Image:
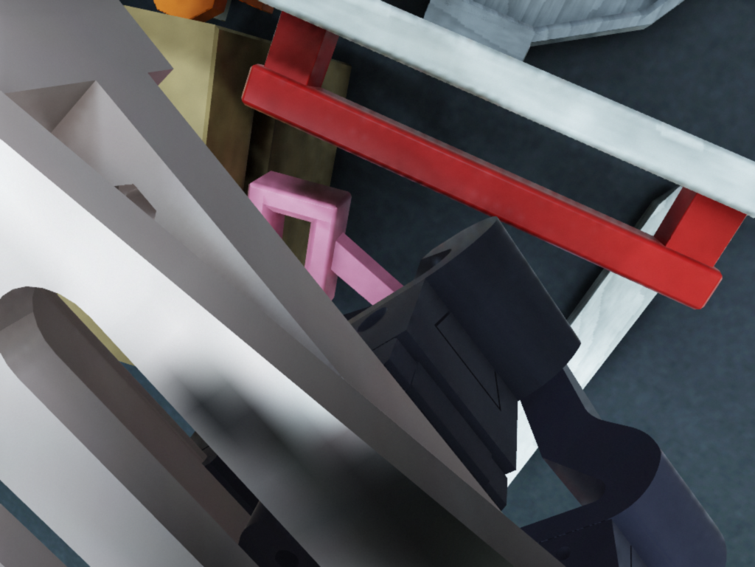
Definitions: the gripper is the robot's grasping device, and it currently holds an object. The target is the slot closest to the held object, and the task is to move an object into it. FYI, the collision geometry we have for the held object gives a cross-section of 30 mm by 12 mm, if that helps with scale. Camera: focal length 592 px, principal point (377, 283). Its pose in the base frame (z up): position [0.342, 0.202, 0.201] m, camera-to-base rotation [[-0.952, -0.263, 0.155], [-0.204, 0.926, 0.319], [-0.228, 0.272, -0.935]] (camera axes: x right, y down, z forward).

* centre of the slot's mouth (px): (257, 172)
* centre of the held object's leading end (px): (252, 232)
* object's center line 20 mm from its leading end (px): (328, 254)
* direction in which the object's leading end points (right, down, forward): [-0.95, -0.28, 0.14]
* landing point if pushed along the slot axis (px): (246, 230)
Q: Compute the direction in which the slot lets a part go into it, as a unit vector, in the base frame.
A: [1.00, 0.00, 0.00]
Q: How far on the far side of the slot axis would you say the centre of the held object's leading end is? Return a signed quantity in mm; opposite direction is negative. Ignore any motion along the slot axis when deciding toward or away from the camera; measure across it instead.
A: +2.4
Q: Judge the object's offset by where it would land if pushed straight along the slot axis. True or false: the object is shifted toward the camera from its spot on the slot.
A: False
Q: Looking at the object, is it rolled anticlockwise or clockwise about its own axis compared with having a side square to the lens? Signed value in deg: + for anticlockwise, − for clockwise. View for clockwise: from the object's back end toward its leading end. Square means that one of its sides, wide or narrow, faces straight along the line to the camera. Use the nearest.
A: +26.4
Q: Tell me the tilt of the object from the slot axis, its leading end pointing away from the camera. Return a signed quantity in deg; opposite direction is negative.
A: -0.6
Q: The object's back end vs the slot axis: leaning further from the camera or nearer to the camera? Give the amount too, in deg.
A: 0.6° further
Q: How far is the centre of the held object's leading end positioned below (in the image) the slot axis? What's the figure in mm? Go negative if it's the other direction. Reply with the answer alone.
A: +14.5
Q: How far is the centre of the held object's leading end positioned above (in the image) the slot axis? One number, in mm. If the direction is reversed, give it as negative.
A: -14.5
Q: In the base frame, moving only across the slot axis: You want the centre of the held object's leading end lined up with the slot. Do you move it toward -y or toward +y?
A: -y
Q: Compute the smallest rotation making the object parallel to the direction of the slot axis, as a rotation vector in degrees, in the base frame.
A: [0, 0, 1]
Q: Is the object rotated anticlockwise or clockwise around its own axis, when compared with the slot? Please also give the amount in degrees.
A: 9.2° anticlockwise
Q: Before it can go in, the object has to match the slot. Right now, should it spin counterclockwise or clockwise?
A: clockwise
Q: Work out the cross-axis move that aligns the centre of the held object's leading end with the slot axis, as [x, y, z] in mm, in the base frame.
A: [0.0, -14.7, -1.3]
